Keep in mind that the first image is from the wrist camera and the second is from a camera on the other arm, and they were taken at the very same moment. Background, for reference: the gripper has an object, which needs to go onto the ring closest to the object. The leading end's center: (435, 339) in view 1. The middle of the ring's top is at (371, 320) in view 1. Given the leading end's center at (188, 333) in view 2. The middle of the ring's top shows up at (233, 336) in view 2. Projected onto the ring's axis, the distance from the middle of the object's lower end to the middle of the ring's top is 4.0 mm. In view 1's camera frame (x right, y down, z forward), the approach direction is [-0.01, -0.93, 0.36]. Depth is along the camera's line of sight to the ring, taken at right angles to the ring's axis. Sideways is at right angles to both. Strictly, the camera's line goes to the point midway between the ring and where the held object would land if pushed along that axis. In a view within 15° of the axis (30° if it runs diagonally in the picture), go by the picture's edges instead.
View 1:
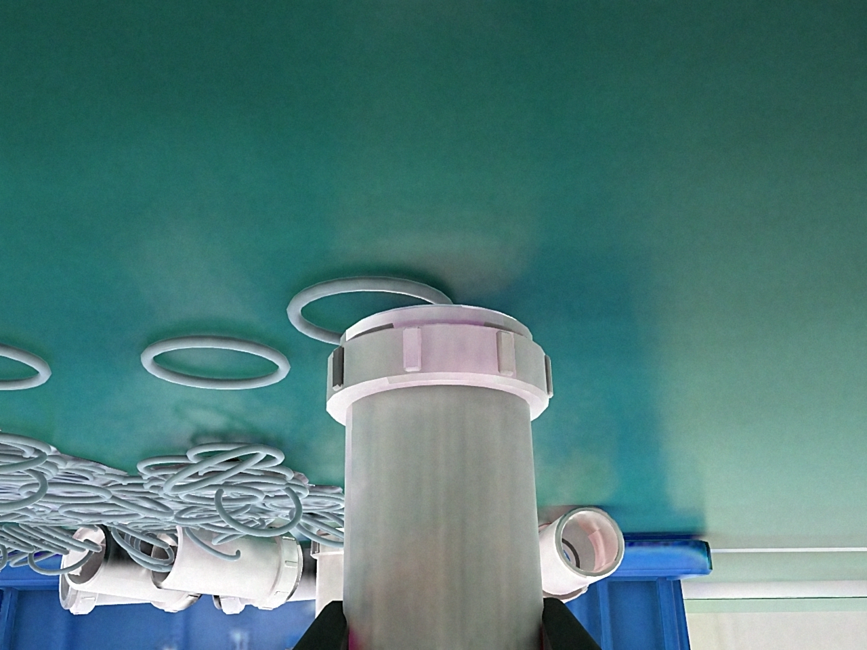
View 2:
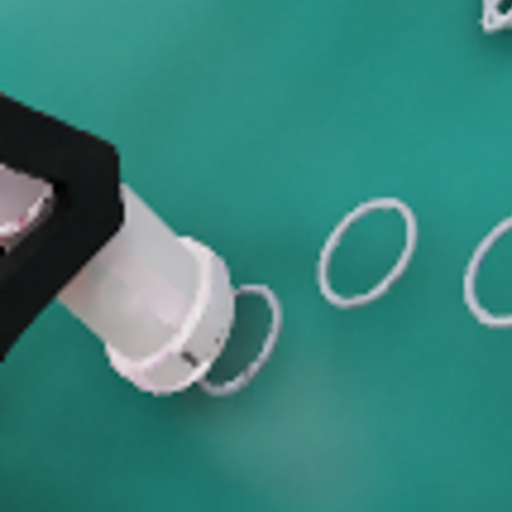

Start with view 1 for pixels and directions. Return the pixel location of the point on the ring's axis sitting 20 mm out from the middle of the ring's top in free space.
(369, 458)

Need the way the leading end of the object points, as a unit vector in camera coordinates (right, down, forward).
[-0.02, -0.93, 0.37]

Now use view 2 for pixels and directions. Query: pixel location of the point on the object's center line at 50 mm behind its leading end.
(25, 176)

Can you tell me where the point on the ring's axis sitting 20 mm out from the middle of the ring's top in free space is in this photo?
(171, 277)

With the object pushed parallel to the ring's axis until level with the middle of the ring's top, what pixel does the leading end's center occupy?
(200, 344)

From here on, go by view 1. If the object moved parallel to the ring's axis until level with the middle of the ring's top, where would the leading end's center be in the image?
(435, 313)

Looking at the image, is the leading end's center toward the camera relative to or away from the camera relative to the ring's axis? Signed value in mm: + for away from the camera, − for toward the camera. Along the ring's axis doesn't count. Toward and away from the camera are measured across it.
-2.8

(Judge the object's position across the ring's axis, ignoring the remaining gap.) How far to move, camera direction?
2.8 mm away from the camera.

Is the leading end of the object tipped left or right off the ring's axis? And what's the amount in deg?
Left, 1 deg

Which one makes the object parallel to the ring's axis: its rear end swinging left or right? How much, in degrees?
Left, 1 deg

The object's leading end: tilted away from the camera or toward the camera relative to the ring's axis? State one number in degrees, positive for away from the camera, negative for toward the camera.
+1
